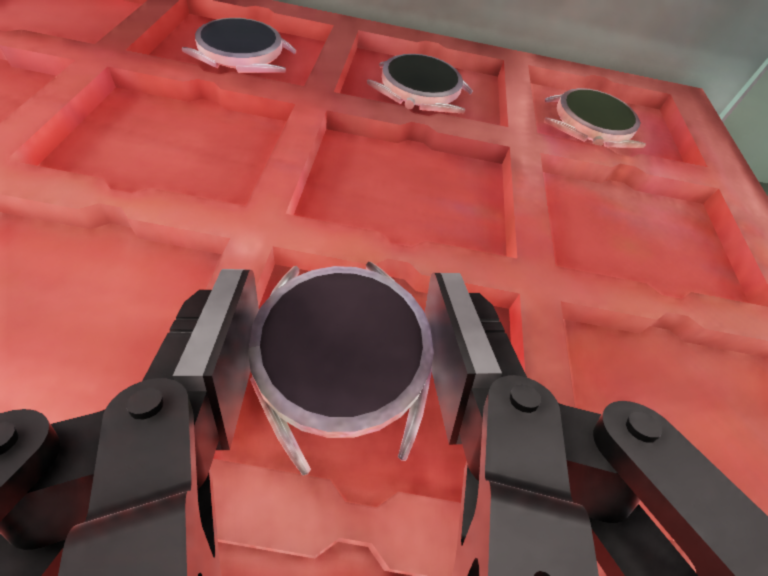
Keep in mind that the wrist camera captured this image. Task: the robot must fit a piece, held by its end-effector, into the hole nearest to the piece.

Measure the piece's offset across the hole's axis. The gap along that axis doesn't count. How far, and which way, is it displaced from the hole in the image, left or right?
11.8 mm left
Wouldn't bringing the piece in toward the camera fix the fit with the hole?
No
